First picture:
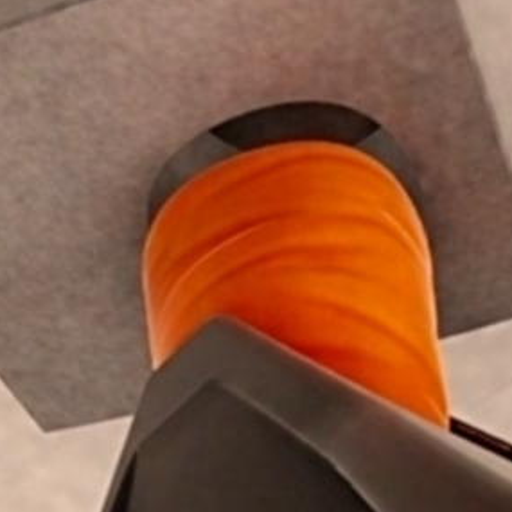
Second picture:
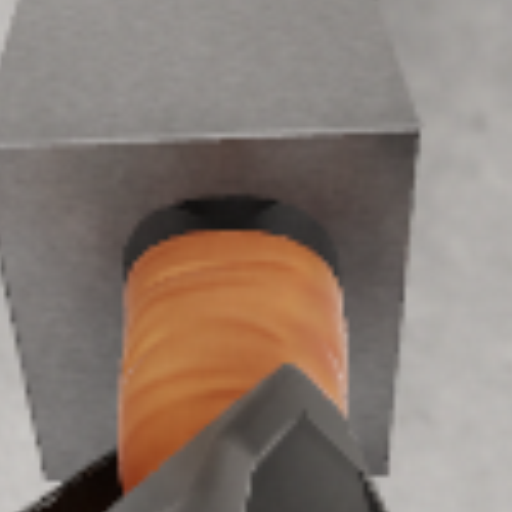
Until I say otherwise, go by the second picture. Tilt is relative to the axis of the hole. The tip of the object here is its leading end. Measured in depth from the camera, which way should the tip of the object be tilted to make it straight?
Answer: Toward the camera

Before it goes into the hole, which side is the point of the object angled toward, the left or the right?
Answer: It's angled toward the right.
